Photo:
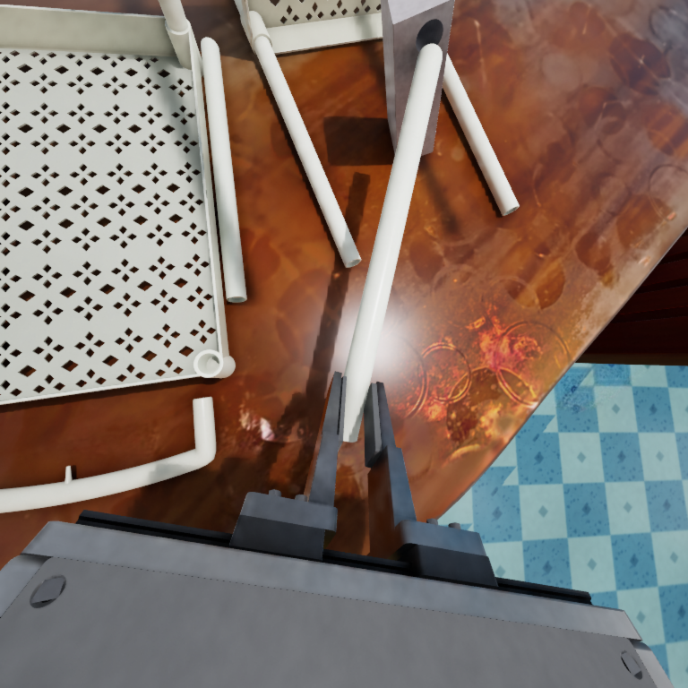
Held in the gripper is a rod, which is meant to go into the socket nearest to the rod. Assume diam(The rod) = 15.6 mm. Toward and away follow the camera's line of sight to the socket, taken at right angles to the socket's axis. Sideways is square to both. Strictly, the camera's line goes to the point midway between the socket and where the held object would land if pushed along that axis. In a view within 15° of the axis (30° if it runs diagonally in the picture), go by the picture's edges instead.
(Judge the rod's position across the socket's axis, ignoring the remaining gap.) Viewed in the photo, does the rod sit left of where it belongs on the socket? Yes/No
Yes
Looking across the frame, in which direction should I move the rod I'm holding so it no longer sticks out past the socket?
To the right.
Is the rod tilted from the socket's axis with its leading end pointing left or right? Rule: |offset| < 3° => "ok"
Right
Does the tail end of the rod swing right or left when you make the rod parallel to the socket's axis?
Right
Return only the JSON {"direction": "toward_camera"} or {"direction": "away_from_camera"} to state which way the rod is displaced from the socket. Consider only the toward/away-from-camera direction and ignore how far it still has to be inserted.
{"direction": "away_from_camera"}
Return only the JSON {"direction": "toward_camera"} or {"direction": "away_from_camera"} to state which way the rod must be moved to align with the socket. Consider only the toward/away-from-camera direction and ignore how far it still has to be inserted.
{"direction": "toward_camera"}
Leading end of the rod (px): (429, 58)
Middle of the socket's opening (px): (429, 37)
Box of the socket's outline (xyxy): [415, 19, 443, 53]
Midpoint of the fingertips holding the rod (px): (355, 387)
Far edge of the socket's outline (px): (432, 50)
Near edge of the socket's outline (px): (426, 22)
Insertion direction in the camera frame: [-0.16, -0.98, 0.11]
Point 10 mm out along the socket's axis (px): (432, 50)
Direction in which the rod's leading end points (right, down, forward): [0.23, -0.97, 0.09]
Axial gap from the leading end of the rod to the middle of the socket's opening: 9.3 mm
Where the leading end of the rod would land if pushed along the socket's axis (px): (427, 46)
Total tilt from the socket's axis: 22°
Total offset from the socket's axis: 4.6 mm
